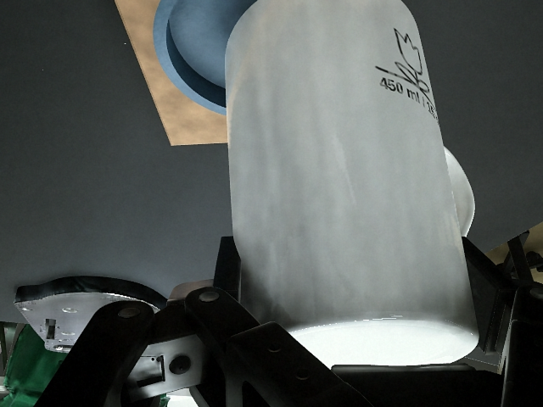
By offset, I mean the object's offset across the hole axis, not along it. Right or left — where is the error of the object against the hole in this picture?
Right

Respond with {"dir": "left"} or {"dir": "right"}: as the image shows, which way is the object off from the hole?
{"dir": "right"}

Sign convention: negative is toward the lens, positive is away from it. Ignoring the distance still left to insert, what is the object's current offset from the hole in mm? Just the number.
-2.6

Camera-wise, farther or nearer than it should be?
Nearer

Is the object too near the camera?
Yes
